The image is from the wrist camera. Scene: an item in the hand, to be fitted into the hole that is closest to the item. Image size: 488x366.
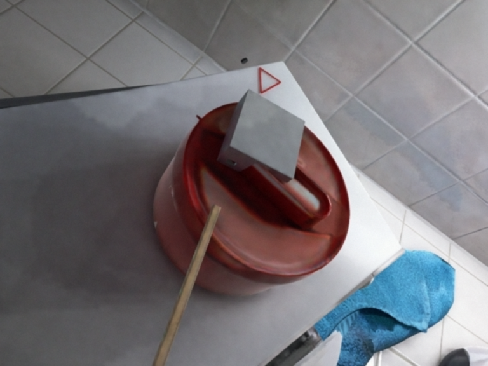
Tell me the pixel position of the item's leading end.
(216, 207)
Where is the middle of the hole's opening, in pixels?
(231, 162)
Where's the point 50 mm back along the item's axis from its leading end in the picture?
(186, 290)
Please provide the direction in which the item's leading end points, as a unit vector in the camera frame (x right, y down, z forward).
[0.24, -0.74, 0.63]
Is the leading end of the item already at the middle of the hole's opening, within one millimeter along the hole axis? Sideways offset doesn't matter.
No
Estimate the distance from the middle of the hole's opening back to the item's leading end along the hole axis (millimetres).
33 mm
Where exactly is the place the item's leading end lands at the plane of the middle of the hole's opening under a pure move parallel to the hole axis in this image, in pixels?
(231, 160)
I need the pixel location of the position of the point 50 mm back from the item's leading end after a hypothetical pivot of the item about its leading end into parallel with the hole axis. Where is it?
(188, 294)
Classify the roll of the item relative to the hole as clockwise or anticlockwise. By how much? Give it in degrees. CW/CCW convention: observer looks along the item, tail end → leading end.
Can't tell exactly from this view: somewhere between 37° clockwise and 15° anticlockwise. A closer look or another angle would help.
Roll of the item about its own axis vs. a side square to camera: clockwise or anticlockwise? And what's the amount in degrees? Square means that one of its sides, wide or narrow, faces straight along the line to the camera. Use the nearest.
Unclear from this view: probably between 58° clockwise and 6° clockwise. A closer look or another angle would help.
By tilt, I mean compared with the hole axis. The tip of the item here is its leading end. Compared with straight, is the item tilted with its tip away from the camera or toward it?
It's tilted with its tip away from the camera.
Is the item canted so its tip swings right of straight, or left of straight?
Right
